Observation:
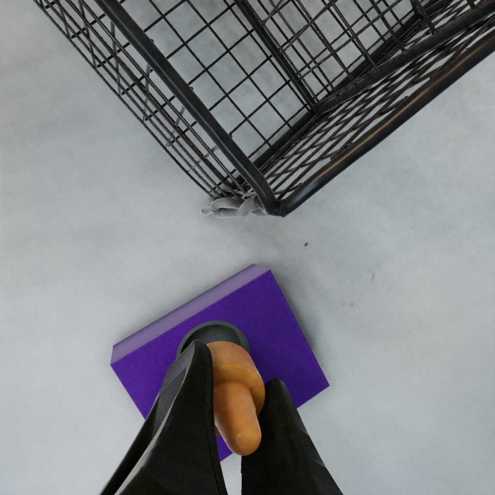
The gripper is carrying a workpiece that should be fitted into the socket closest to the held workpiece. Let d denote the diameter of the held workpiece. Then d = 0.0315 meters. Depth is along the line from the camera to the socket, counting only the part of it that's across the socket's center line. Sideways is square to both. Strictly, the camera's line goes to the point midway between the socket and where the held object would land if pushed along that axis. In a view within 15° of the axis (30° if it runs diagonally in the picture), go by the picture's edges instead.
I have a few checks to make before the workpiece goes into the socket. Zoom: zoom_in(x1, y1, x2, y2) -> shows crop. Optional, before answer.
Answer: zoom_in(70, 275, 290, 495)
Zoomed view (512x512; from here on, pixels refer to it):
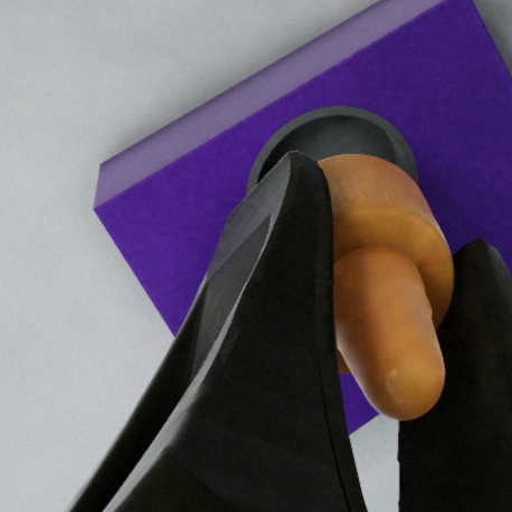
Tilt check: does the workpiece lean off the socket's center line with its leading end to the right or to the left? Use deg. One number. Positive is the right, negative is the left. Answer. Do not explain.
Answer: 3
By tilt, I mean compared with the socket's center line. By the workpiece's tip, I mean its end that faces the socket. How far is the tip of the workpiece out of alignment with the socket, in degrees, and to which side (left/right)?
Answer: 3 degrees, right
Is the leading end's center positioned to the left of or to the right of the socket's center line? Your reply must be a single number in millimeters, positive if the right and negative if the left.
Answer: -2
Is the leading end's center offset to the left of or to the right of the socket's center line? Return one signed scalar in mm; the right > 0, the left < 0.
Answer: -2
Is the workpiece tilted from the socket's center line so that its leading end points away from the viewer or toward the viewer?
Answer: toward
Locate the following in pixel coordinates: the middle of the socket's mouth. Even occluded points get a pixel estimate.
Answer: (334, 192)
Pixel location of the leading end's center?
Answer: (344, 234)
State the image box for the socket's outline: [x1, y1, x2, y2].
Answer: [255, 115, 410, 269]
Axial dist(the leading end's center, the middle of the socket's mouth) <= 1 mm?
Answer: no
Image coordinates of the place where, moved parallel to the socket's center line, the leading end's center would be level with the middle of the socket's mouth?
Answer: (323, 195)
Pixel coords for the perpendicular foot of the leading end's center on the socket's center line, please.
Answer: (357, 231)
